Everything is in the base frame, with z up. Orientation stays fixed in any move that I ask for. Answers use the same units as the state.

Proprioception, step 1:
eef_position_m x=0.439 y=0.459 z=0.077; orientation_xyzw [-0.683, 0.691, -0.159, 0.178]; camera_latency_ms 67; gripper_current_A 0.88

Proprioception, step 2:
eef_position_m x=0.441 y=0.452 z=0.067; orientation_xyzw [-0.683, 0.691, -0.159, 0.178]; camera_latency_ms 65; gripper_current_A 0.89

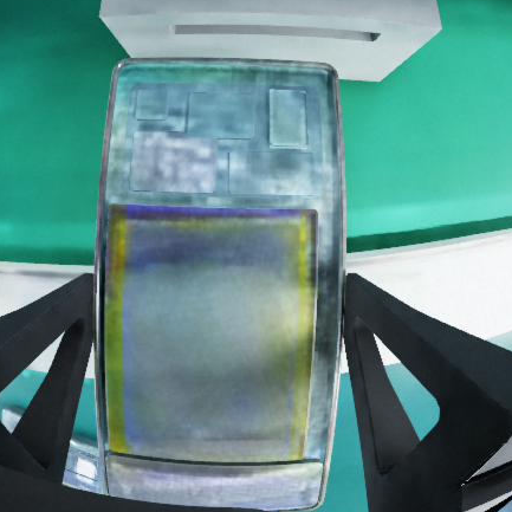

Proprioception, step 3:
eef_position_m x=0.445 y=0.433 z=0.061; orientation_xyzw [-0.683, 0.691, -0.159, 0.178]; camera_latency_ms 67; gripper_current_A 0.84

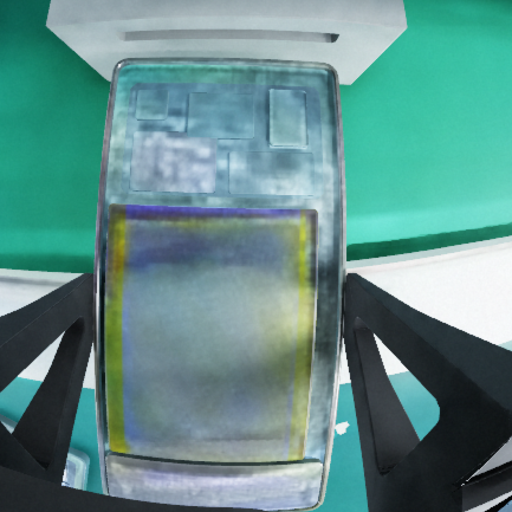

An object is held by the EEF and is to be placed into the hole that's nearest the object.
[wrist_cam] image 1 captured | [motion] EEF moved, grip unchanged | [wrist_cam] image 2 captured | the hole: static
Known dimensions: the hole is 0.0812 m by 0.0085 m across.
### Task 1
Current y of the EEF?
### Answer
0.433 m
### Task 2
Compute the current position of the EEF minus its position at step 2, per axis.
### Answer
x=0.004 y=-0.019 z=-0.006
